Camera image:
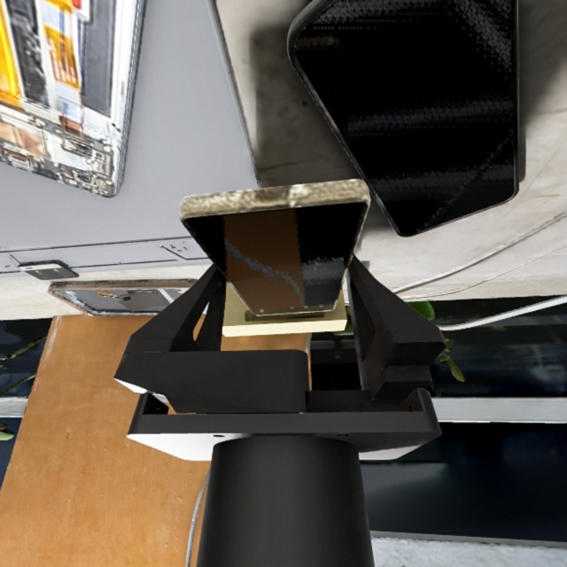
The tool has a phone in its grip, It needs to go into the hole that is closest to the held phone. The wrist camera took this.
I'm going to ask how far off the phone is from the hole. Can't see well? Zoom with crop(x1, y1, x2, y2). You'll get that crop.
crop(160, 30, 490, 360)
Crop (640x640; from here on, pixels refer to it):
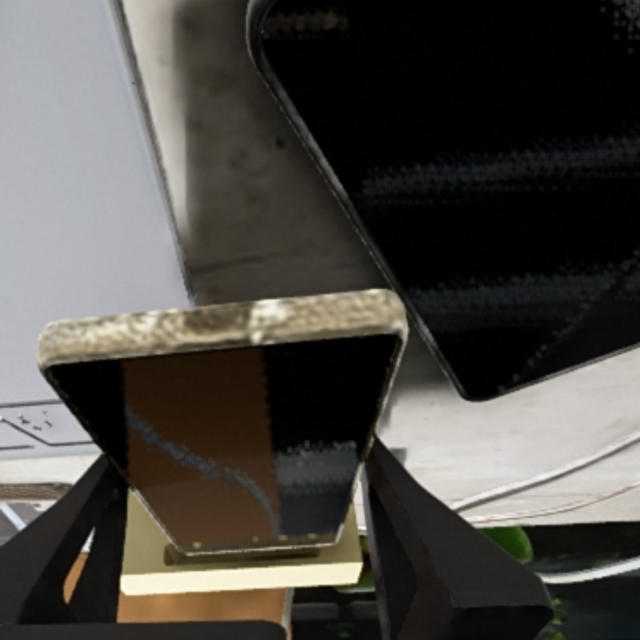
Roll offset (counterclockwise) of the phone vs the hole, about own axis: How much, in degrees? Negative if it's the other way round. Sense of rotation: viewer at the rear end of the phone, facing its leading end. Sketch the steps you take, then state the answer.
Across its leading end, its midline runs from (184, 545) to (333, 535)
Matched to the hole, that would run from (184, 544) to (333, 536)
So it's rolled about 1° counterclockwise
=> 1
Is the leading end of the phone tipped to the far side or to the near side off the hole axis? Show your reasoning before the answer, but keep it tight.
If it were straight, the phone would be seen about 23° from end-on
It's seen about 15° from end-on
Its rear end leans 23 - 15 = 8° to the near side, so its leading end points to the far side
=> far side
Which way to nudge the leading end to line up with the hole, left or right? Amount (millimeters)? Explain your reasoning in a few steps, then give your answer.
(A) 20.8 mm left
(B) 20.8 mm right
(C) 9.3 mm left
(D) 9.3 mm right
Leading end at (258, 540), hole at (241, 550)
Gap along the axis ≈ 8.1 mm
Pushed straight in, it lands at (259, 546)
Its miss has a component of 18.6 px right
Scale that way ≈ 2.0 px/mm
Offset = 18.6 / 2.0 = 9.3 mm
=> C
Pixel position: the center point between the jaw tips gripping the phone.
(242, 450)
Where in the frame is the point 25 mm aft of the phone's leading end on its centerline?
(255, 525)
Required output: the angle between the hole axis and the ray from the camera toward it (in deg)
23
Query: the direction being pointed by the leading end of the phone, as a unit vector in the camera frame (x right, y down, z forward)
[0.08, 0.34, 0.94]
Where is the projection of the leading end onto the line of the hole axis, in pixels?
(239, 544)
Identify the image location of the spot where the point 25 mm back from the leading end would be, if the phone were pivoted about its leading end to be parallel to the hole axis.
(255, 518)
